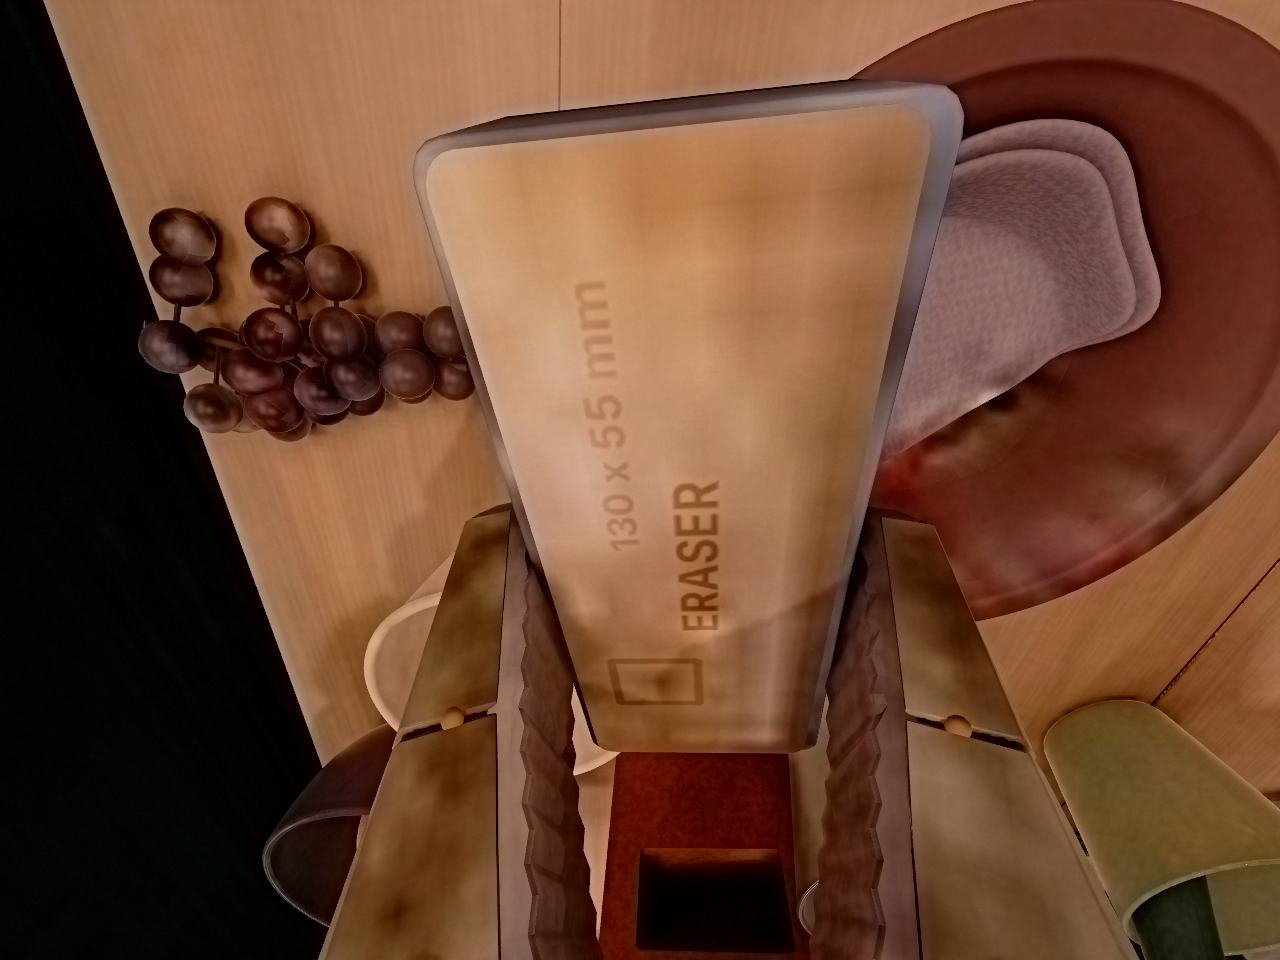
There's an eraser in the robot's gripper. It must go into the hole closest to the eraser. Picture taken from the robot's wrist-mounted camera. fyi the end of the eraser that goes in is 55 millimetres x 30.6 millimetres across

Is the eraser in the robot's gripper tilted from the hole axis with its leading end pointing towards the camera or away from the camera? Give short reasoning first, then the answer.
If it were straight, the eraser would be seen about 38° from end-on
It's seen about 30° from end-on
Its tail end leans 38 - 30 = 8° towards the camera, so its leading end points away from the camera
Final answer: Away
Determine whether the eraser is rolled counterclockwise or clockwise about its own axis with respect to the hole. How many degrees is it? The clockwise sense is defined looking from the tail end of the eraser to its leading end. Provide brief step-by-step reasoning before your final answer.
Across its leading end, its midline runs from (604, 696) to (800, 696)
Matched to the hole, that would run from (604, 697) to (800, 694)
So it's rolled about 1° clockwise
Final answer: 1° clockwise
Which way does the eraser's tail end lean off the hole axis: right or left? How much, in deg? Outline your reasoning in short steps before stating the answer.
Leading end at (700, 696)
50 mm back along its center line: (695, 569)
If it were straight, that would be at (692, 547)
The difference has a component of 1.2 px right
At about 4.6 px/mm, that's 1.2 / 4.6 = 0.3 mm
Its tail end leans asin(0.3 / 50) = 0° that way
Final answer: 0°
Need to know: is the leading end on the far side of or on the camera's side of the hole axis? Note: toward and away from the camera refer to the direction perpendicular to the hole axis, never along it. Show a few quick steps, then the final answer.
Leading end at (700, 696), hole at (711, 896)
Gap along the axis ≈ 127.8 mm
Pushed straight in, it lands at (712, 914)
Its miss has a component of 17.9 px towards the camera
Scale that way ≈ 3.04 px/mm
Offset = 17.9 / 3.04 = 5.9 mm
Final answer: Camera's side
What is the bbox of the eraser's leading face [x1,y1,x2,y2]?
[598, 646, 812, 754]
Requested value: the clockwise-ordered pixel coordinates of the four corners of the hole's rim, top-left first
(640, 847), (779, 848), (796, 953), (635, 949)
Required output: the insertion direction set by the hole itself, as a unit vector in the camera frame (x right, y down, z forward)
[0.09, 0.87, 0.49]
